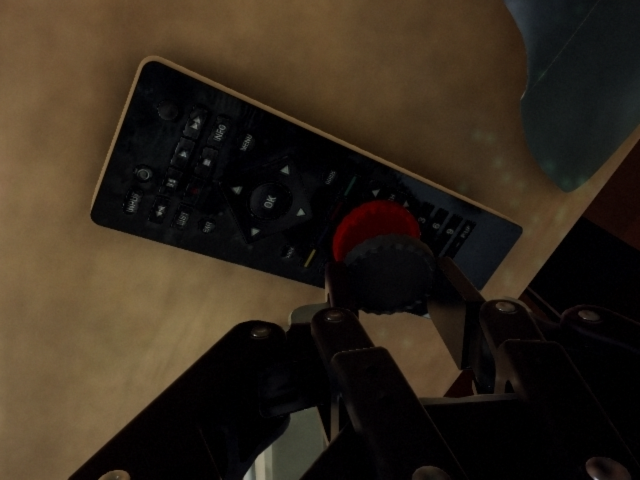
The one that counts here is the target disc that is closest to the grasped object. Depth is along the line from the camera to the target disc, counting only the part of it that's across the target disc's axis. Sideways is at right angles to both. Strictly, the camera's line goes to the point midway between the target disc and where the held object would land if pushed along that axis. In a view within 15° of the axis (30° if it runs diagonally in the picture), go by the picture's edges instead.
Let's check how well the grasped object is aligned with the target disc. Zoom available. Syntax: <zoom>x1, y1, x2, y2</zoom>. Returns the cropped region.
<zoom>300, 160, 520, 380</zoom>
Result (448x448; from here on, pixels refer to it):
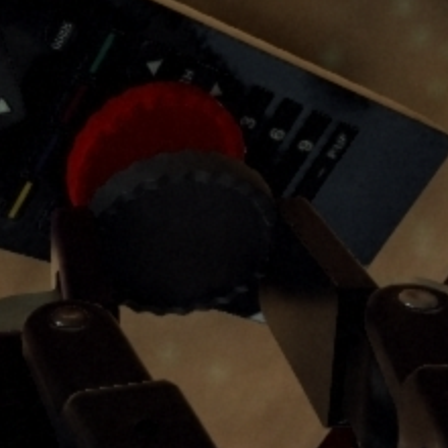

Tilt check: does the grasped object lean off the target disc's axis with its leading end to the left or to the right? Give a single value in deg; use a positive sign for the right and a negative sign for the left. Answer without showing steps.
16

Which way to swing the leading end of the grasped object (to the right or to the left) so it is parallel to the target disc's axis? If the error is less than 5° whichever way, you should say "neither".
left

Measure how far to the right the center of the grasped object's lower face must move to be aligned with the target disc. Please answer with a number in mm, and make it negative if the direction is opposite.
2.9

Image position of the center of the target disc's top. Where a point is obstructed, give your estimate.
(162, 177)

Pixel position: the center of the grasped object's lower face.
(176, 223)

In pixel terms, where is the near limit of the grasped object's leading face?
(129, 161)

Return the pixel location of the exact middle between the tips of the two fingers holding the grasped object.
(176, 252)

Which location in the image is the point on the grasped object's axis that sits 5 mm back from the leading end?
(181, 244)

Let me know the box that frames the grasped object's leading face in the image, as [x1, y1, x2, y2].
[80, 146, 274, 290]

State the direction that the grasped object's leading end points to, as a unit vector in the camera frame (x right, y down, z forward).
[-0.06, -0.63, 0.77]

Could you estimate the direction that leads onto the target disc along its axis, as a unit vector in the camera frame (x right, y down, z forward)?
[-0.28, -0.49, 0.82]

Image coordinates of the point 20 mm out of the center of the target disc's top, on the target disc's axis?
(209, 238)

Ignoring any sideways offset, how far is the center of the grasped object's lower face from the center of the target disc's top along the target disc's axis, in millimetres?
13.5 mm

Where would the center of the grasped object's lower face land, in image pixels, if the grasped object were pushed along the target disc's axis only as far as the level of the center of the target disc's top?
(147, 182)

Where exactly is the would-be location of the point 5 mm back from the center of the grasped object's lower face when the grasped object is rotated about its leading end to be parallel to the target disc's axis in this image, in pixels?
(188, 239)
